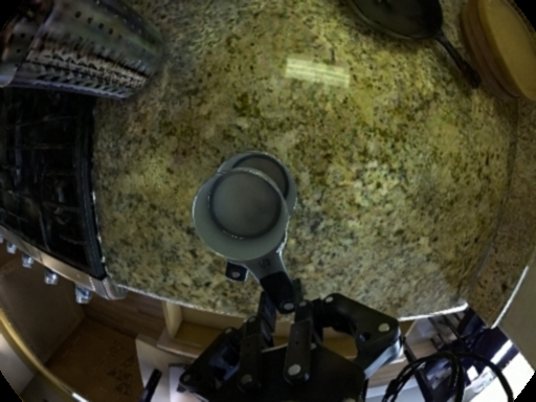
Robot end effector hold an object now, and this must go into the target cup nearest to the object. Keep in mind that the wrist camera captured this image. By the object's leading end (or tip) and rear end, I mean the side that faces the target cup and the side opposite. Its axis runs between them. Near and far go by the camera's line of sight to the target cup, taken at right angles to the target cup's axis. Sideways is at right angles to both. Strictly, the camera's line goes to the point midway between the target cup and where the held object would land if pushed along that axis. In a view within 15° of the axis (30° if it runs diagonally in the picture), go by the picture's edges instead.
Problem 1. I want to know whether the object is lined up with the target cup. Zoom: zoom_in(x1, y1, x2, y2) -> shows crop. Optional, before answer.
zoom_in(200, 120, 360, 280)
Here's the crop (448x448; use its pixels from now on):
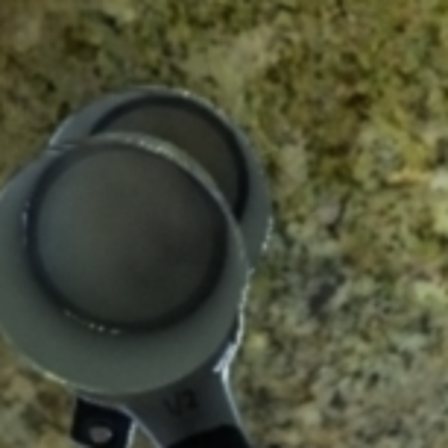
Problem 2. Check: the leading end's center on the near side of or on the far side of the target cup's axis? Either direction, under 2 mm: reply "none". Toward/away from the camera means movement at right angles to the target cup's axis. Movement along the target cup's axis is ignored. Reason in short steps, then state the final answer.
Leading end at [124, 238], target cup at [148, 210]
Gap along the axis ≈ 26.6 mm
Pushed straight in, it lands at [134, 216]
Its miss has a component of 11.7 px to the far side
Scale that way ≈ 2.74 px/mm
Offset = 11.7 / 2.74 = 4.3 mm
Answer: Far side
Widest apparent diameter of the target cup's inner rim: 234 px
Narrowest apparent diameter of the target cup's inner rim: 227 px
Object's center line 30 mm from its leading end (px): [110, 271]
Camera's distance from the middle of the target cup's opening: 21.5 cm
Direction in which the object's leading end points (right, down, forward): [0.02, -0.27, 0.96]
